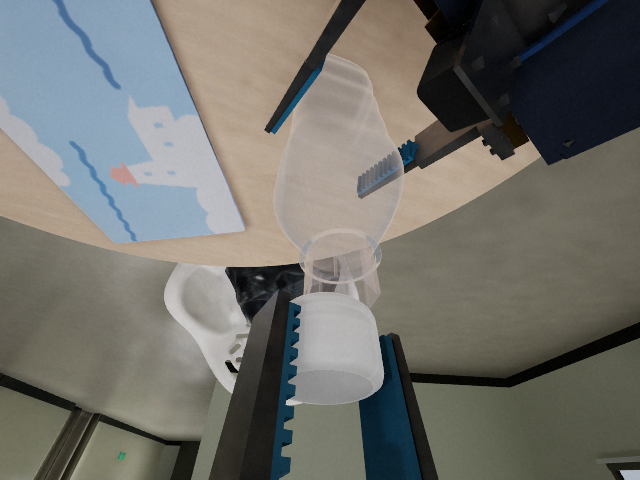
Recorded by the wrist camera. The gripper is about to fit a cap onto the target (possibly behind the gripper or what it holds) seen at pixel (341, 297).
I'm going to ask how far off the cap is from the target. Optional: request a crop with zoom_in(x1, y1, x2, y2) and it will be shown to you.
zoom_in(260, 230, 440, 410)
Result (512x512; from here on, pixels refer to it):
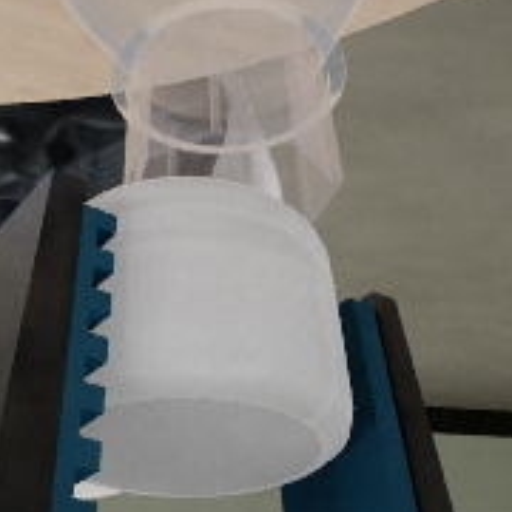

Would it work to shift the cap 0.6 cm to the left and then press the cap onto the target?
No. That move goes the wrong way. Tilt the cap's tail end 4 degrees further from the camera, pivoting on its leading end. Move the cap 0.6 cm to the right. Then push it straight on.

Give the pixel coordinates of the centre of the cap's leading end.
(184, 250)

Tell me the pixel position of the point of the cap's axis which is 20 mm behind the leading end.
(185, 432)

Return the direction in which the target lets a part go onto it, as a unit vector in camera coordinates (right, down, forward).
[0.01, -0.73, 0.69]

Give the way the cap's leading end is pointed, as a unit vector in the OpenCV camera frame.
[0.01, -0.67, 0.74]

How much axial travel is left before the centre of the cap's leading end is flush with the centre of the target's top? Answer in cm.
0.7 cm

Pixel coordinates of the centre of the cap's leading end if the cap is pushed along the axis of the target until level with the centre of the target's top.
(184, 195)

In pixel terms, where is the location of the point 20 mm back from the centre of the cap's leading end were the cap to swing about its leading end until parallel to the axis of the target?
(186, 437)
